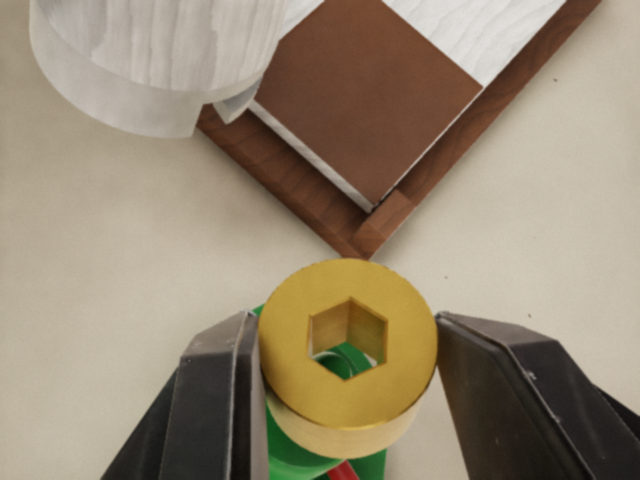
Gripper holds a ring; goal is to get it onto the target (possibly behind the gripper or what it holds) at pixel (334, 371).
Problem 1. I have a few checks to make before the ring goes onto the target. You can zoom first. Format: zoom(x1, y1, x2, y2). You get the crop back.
zoom(190, 220, 450, 480)
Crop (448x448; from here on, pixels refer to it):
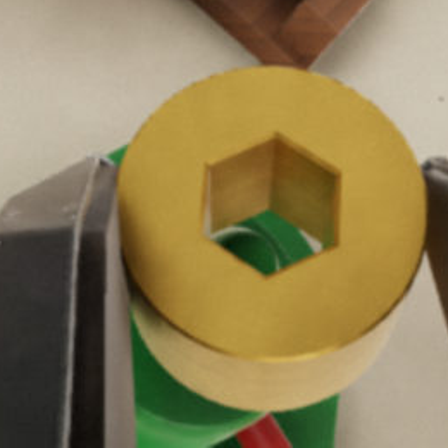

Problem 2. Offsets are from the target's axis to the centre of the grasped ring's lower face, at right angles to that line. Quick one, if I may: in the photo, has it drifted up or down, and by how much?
Down, 2.8 mm

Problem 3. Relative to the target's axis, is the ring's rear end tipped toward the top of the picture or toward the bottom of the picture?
Up

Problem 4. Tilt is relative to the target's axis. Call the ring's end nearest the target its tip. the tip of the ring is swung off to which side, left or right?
right

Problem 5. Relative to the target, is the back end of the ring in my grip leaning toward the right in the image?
No
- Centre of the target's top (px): [248, 260]
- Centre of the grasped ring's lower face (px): [264, 271]
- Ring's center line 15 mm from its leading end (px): [270, 211]
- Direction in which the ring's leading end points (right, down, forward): [0.00, 0.51, 0.86]
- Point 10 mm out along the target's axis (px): [284, 228]
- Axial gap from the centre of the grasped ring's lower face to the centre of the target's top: 5.4 mm
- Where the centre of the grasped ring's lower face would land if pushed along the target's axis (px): [245, 287]
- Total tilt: 19°
